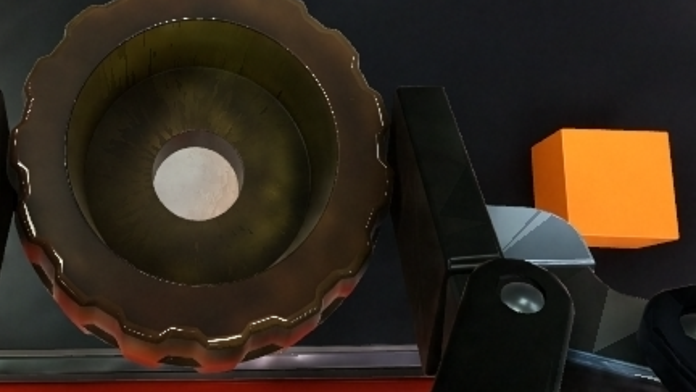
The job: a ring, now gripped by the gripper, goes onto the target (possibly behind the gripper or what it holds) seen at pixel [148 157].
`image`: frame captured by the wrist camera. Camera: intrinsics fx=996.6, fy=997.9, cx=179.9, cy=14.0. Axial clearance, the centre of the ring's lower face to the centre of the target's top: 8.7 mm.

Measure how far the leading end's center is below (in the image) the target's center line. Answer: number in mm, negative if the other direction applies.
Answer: 7.1
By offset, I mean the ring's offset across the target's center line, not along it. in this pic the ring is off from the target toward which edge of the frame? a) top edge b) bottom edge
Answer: b
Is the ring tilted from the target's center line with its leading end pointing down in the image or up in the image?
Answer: Down
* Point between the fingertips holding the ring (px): [206, 117]
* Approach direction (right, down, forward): [0.01, 0.29, 0.96]
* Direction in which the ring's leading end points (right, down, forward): [-0.02, 0.38, 0.93]
